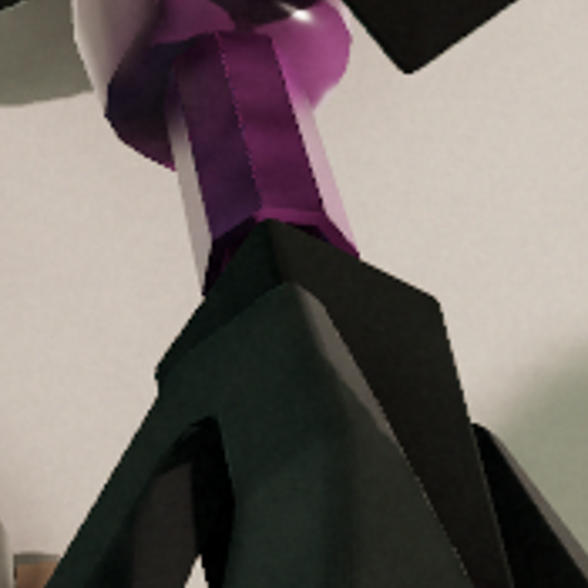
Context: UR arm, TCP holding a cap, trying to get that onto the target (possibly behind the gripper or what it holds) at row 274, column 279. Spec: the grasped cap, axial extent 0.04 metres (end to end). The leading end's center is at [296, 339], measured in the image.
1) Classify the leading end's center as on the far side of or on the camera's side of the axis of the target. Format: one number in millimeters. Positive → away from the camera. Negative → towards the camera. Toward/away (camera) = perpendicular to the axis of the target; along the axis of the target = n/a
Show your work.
Leading end at [296, 339], target at [279, 274]
Gap along the axis ≈ 8.7 mm
Pushed straight on, it lands at [283, 287]
Its miss has a component of 13.5 px away from the camera
Scale that way ≈ 8.97 px/mm
Offset = 13.5 / 8.97 = 1.5 mm
Final answer: 1.5
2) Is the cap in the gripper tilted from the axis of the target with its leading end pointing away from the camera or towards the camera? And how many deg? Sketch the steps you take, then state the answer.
If it were straight, the cap would be seen about 35° from end-on
It's seen about 35° from end-on
Its tail end leans 35 - 35 = 0°
Final answer: 0°
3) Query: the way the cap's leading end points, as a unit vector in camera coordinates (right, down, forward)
[-0.10, -0.50, 0.86]
